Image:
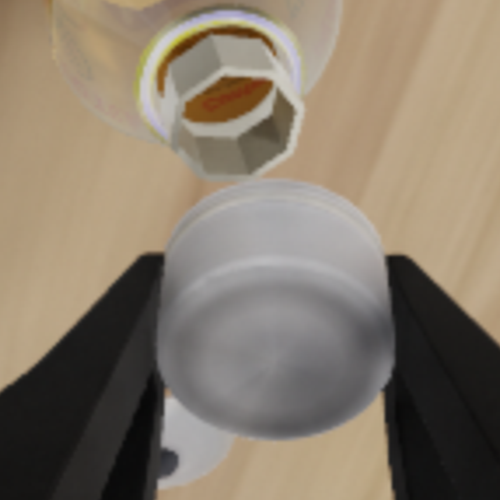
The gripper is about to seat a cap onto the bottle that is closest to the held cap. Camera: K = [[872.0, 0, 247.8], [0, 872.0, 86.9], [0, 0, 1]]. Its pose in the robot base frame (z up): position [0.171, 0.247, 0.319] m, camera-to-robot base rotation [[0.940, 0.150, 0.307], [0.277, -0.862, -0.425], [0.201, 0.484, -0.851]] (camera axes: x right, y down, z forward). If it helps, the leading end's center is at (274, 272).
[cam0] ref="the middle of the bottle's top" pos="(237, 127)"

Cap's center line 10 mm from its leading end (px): (274, 325)
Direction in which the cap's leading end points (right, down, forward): [0.02, -0.46, 0.89]
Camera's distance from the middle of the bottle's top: 14.9 cm
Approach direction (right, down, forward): [-0.20, -0.48, 0.85]
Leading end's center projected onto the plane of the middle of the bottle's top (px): (224, 126)
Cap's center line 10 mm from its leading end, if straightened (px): (292, 326)

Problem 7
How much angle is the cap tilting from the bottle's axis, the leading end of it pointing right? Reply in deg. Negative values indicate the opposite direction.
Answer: 11

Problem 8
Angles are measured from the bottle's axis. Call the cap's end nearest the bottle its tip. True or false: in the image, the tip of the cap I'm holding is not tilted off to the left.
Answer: True

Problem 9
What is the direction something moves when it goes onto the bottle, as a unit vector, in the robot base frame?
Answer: [0.00, 0.00, -1.00]

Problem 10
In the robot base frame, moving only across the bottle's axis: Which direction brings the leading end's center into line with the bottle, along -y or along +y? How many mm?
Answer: 0.3 mm +y

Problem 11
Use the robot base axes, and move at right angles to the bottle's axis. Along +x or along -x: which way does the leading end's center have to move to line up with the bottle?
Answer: +x

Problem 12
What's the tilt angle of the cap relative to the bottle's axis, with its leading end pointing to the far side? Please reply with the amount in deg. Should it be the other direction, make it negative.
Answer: 6

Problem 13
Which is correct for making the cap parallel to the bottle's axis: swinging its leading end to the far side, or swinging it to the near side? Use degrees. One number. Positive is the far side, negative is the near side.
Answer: -6

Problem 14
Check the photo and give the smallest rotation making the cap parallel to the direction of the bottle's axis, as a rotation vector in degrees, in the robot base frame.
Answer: [-1, 13, 0]

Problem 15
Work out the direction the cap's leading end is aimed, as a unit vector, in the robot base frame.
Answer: [0.22, 0.02, -0.98]
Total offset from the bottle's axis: 2.3 mm
